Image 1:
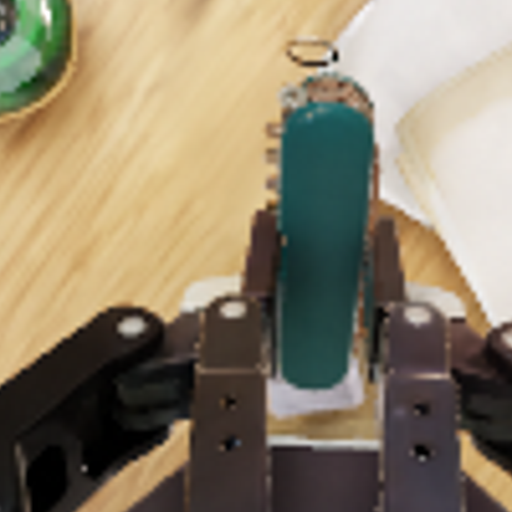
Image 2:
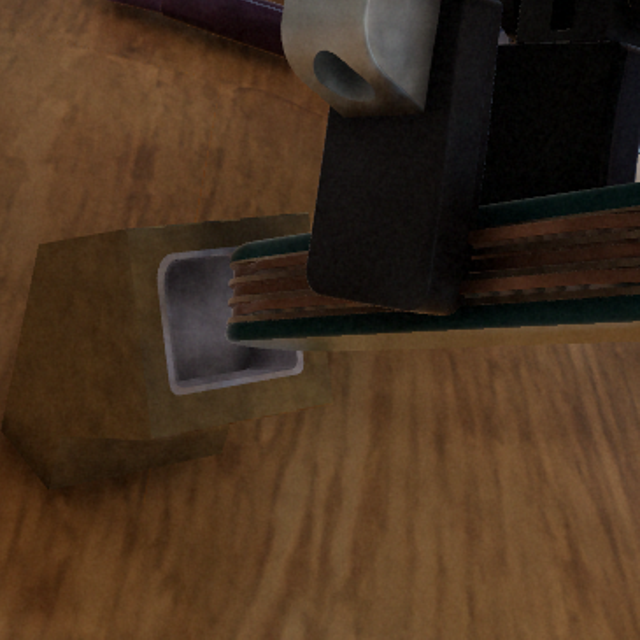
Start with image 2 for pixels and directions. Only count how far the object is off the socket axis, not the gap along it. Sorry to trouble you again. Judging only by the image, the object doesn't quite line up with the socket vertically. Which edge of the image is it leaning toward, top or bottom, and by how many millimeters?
Top, 2.1 mm
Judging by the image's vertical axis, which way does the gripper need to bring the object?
Down
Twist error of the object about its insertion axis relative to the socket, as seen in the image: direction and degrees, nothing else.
clockwise 12°
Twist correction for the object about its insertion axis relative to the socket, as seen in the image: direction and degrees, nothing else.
counterclockwise 12°
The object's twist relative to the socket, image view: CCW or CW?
CW
